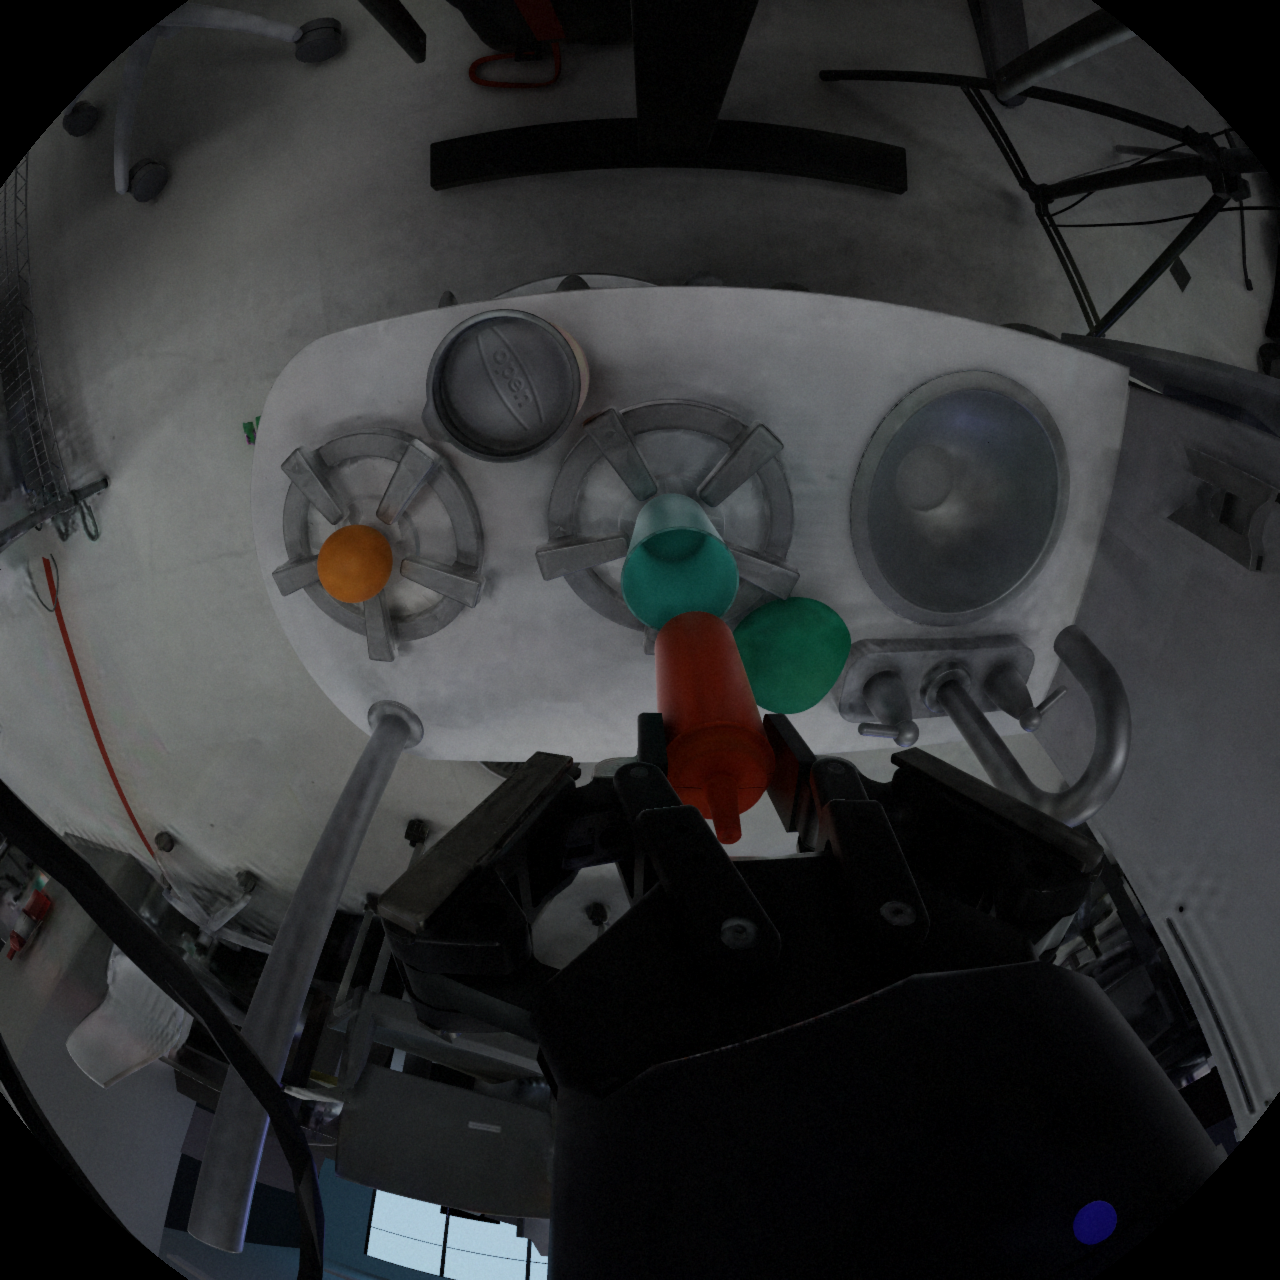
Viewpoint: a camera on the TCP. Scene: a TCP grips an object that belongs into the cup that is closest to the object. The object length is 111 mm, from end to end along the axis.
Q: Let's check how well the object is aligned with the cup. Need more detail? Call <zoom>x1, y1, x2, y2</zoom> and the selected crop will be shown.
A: <zoom>370, 480, 920, 1030</zoom>
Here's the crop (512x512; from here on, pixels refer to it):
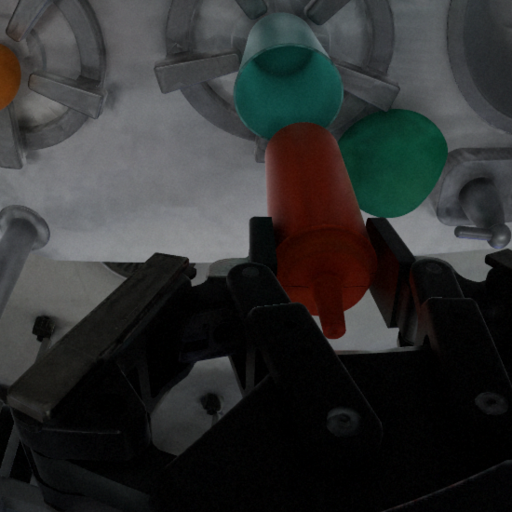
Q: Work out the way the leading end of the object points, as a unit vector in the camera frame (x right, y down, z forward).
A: [0.01, -0.42, 0.91]
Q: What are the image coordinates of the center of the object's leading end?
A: (302, 156)
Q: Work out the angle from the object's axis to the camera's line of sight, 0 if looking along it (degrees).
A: 26 degrees
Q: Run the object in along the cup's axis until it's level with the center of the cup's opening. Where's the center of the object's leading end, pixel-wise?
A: (301, 153)
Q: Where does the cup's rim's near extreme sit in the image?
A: (280, 46)
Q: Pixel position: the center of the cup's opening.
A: (288, 95)
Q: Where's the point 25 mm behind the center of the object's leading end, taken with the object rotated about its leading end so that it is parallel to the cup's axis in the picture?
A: (307, 187)
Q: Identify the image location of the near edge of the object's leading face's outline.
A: (297, 121)
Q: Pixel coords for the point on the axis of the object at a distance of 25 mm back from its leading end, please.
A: (307, 181)
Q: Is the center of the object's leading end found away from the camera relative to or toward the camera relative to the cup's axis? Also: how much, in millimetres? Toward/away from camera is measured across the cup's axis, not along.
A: away, 30 mm
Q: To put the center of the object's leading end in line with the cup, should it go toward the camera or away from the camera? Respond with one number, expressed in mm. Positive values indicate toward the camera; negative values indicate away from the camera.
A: 30
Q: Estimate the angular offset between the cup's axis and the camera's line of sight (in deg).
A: 26 degrees
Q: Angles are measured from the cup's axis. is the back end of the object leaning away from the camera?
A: no
